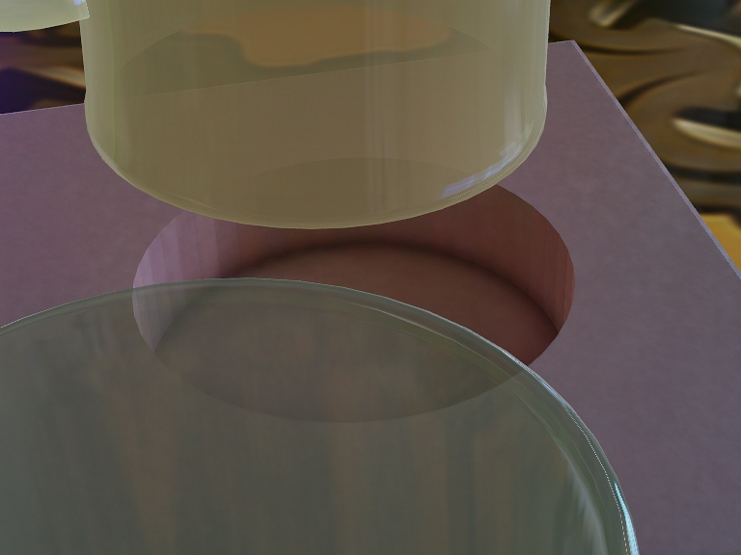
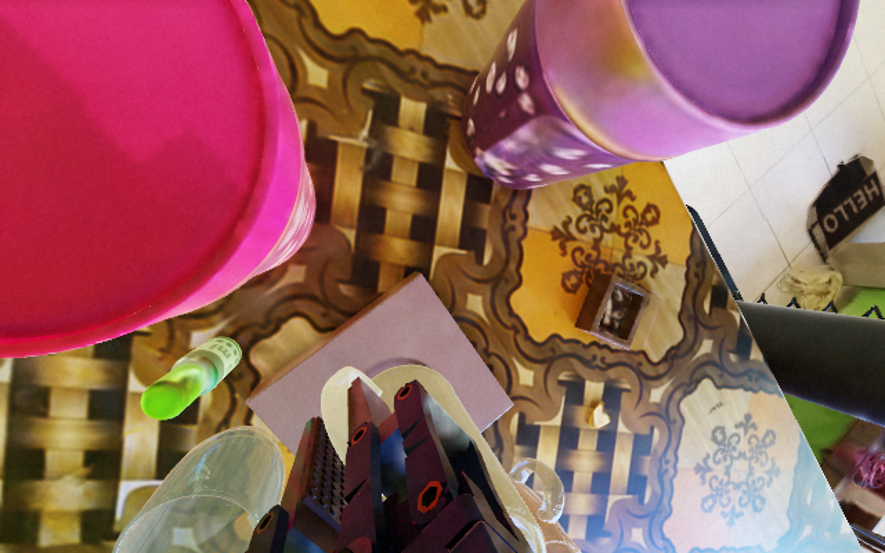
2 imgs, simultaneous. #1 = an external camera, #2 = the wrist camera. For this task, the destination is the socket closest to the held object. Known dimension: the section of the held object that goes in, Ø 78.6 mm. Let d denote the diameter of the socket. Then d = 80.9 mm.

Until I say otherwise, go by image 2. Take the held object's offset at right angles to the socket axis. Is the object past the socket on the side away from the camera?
No
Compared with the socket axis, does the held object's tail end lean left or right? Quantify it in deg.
0°
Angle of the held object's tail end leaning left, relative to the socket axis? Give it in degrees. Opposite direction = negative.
0
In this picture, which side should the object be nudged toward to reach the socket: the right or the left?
It should be nudged toward the left.
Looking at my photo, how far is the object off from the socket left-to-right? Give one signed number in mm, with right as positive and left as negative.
+4 mm
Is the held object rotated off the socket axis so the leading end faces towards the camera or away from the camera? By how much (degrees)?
2° towards
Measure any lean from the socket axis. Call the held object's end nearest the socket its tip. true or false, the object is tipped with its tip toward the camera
true
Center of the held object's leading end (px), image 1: [317, 102]
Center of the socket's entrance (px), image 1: [353, 273]
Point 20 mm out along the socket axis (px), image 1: [348, 182]
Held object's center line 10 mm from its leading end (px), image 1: [316, 50]
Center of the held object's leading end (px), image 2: [405, 417]
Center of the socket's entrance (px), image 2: [396, 406]
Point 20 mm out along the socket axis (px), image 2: [400, 417]
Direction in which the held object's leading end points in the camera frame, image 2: [-0.27, -0.11, 0.96]
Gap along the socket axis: 34 mm
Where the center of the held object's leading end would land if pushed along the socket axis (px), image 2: [399, 398]
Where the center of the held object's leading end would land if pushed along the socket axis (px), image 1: [327, 259]
